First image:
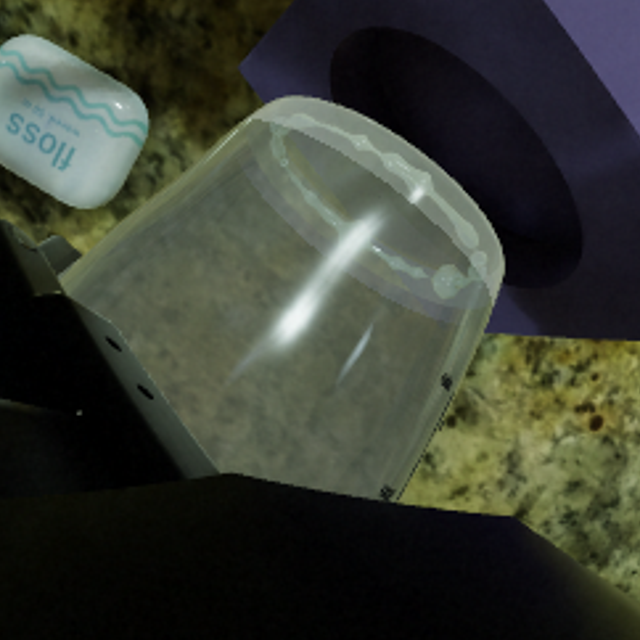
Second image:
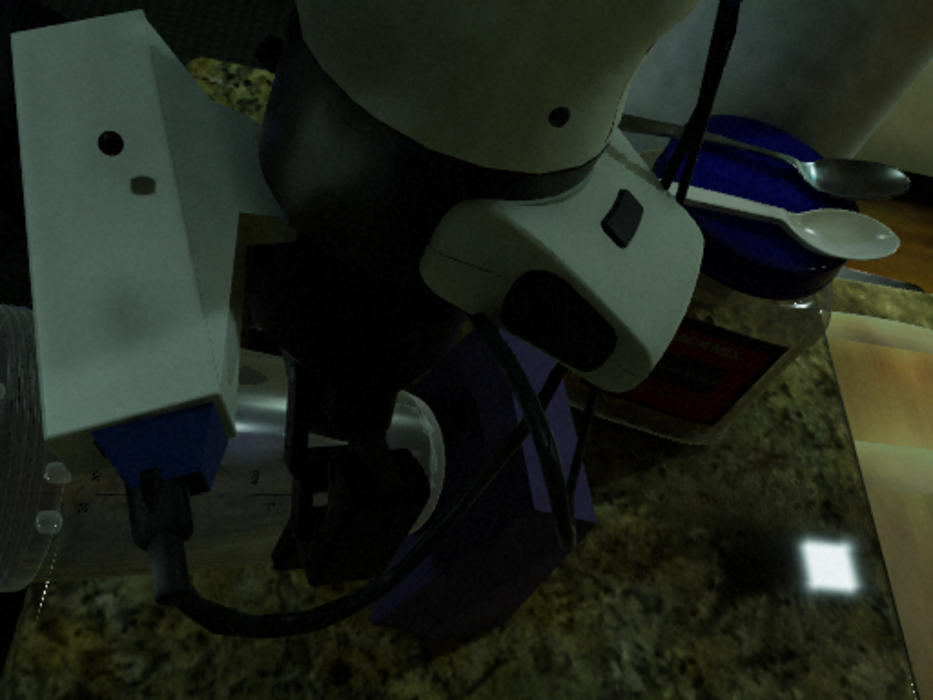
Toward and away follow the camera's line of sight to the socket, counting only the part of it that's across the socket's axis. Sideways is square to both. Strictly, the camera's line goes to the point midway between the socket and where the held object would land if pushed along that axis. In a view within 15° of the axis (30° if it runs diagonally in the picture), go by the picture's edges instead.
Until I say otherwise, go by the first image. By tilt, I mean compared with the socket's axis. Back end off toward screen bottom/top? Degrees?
Toward screen bottom, 10°
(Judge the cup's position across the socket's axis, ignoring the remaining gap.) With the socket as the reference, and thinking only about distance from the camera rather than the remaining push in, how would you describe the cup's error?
Further from the camera than the target
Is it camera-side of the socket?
No.
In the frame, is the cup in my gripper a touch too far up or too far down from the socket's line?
up
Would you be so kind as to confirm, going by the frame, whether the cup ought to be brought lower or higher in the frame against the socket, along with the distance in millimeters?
Lower, 5.1 mm
